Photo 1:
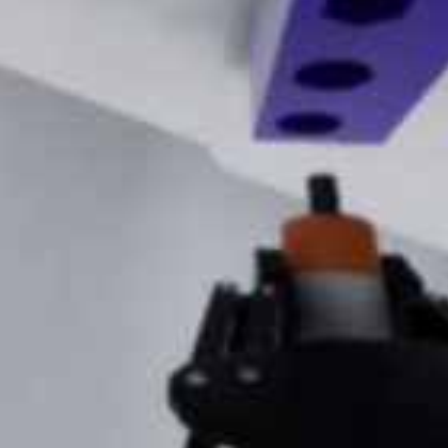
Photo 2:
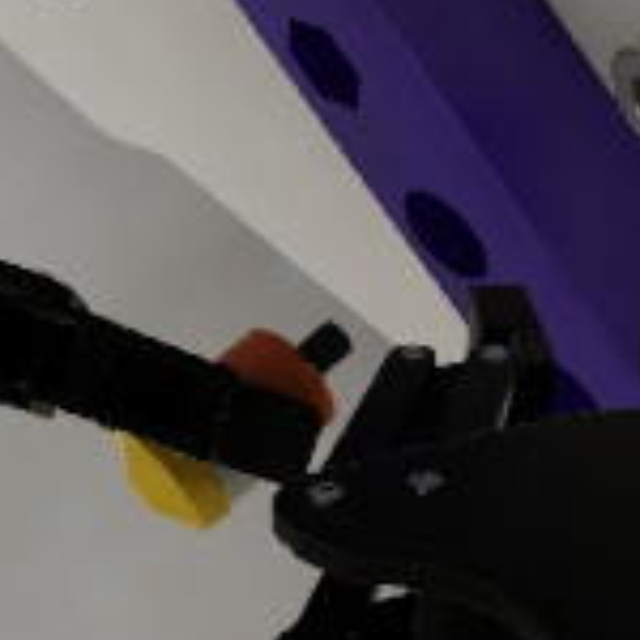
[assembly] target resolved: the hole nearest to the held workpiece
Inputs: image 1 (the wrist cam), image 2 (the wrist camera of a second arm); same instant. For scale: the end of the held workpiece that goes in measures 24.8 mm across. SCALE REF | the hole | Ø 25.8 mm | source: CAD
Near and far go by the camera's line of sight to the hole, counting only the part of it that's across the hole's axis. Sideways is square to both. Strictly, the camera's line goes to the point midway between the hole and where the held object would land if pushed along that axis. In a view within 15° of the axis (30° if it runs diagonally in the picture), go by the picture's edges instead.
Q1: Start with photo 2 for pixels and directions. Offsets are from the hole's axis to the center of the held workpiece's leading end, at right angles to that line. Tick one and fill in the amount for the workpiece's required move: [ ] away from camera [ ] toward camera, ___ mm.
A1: Toward camera, 7.0 mm
